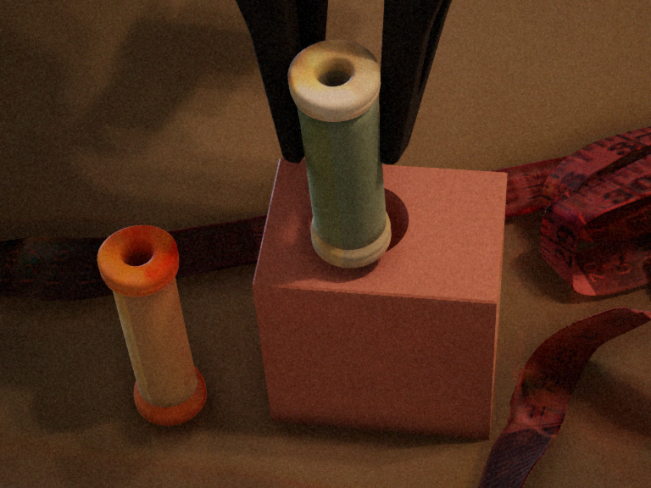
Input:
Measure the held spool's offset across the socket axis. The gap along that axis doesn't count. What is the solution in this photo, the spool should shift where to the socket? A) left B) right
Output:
B
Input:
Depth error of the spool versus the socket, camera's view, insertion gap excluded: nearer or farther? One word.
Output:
nearer
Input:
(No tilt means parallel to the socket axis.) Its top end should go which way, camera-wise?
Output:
Away from the camera.
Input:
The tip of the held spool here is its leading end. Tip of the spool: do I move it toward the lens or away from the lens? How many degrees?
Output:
Toward the lens, 5°
